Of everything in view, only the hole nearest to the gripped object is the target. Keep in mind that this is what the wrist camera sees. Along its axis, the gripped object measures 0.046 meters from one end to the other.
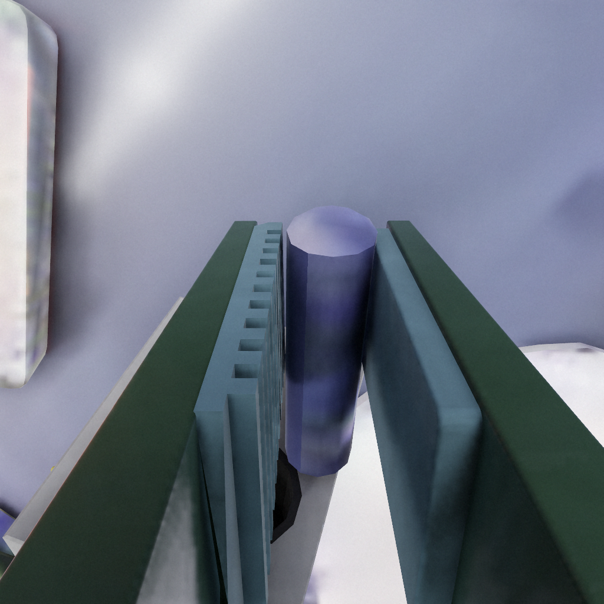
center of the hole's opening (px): (250, 490)
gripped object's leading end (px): (318, 451)
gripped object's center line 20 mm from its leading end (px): (322, 369)
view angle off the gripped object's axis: 39.9 degrees
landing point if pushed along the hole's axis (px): (311, 479)
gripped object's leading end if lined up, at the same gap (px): (252, 461)
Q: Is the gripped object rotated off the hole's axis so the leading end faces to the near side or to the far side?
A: near side
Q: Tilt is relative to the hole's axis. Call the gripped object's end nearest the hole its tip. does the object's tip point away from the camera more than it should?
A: no
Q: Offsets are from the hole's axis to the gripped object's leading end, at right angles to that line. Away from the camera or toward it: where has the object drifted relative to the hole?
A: Away from it
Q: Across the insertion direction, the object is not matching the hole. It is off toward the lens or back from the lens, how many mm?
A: Back from the lens, 4 mm.
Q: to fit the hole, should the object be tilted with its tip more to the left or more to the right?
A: left
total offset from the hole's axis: 12 mm
